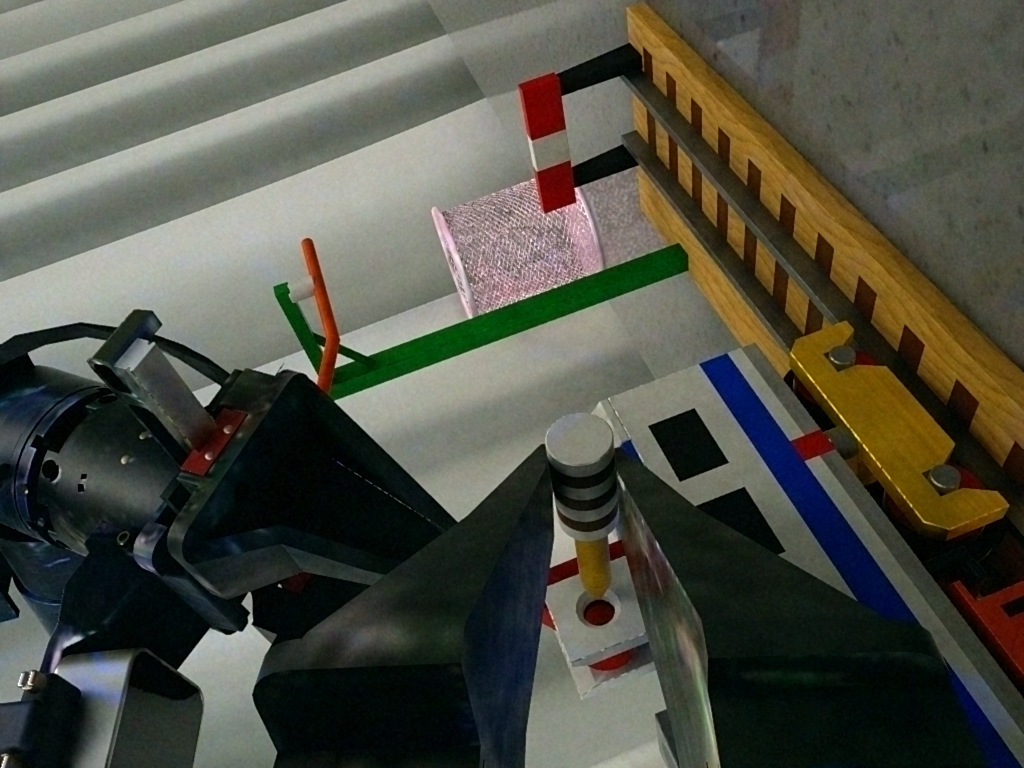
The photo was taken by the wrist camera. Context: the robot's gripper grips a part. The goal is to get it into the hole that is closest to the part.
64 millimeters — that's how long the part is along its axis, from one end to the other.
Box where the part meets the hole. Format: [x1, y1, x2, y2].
[530, 480, 690, 640]
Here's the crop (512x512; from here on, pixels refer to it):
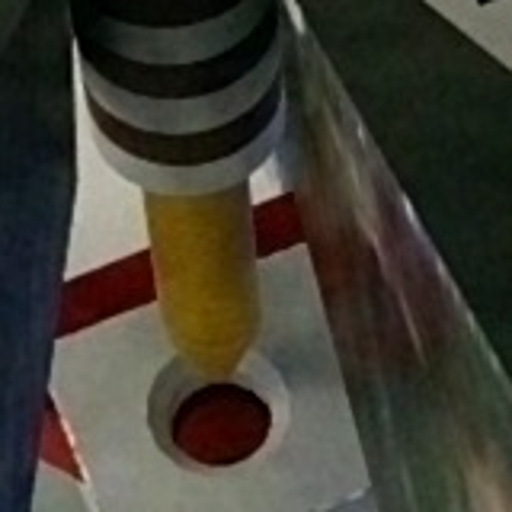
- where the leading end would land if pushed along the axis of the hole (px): [219, 378]
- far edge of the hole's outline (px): [207, 352]
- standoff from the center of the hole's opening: 3 mm

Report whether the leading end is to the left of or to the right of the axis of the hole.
right

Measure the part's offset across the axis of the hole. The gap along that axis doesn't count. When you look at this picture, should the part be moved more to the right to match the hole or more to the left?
left
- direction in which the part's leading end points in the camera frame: [0.13, 0.68, 0.72]
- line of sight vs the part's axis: 29 degrees
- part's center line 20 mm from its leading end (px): [201, 231]

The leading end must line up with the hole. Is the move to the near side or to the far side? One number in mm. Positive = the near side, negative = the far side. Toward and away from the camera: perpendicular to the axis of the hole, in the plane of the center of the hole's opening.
+3

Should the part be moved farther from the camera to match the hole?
No

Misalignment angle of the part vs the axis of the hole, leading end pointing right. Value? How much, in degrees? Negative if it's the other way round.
-1

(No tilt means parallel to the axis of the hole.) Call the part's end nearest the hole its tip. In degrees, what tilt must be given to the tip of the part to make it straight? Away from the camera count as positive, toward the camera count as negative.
+3°

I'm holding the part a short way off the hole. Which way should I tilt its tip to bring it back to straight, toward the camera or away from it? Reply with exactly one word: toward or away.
away
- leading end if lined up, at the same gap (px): [214, 395]
